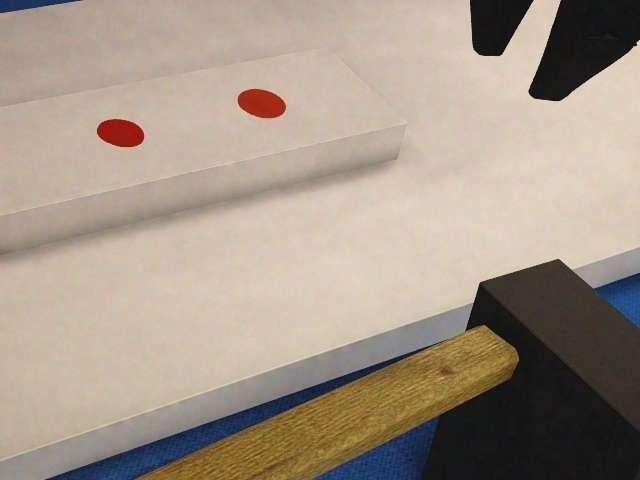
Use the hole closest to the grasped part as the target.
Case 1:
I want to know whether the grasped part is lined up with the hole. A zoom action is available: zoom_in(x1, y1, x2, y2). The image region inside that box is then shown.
zoom_in(250, 110, 620, 480)
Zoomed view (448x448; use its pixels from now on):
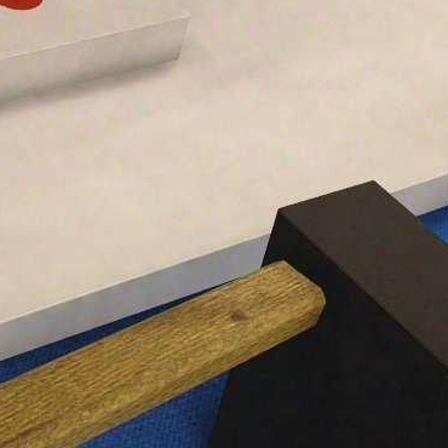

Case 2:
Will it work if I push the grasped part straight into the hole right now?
No. Tilt the grasped part's tail end 5° toward the top of the picture and 8° to the far side, pivoting on its leading end. Shift the grasped part 2.6 mm toward the bottom of the picture and 2.3 mm to the near side. Then push it straight in.
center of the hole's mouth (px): [319, 296]
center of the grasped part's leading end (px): [297, 292]
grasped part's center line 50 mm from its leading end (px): [149, 364]
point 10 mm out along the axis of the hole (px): [286, 307]
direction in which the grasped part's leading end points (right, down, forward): [0.70, -0.26, 0.66]
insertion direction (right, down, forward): [0.81, -0.21, 0.55]
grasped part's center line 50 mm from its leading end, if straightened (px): [124, 349]
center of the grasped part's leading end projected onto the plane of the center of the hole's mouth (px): [309, 288]
